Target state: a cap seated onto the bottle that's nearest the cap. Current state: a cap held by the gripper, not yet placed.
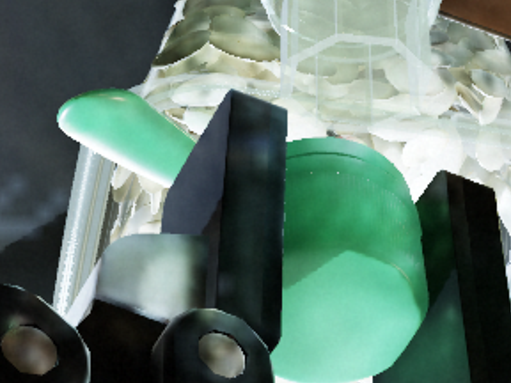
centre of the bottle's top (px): (355, 85)
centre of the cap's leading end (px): (318, 211)
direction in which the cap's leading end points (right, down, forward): [-0.02, -0.60, 0.80]
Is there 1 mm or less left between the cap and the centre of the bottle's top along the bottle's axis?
no
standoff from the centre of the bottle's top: 13.7 mm
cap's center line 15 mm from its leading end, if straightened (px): (319, 310)
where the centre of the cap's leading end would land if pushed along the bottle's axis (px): (318, 130)
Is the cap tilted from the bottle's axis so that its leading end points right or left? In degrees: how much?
left, 2°
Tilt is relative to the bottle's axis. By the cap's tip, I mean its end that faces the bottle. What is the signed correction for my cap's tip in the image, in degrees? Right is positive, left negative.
2°
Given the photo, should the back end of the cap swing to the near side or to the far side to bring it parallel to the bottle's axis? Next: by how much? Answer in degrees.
far side, 14°
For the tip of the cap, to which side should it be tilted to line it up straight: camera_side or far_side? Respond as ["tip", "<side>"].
["tip", "camera_side"]
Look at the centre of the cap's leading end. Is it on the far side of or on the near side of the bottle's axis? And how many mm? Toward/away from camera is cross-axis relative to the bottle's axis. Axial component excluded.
far side, 9.1 mm
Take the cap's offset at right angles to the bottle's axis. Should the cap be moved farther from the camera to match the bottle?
No
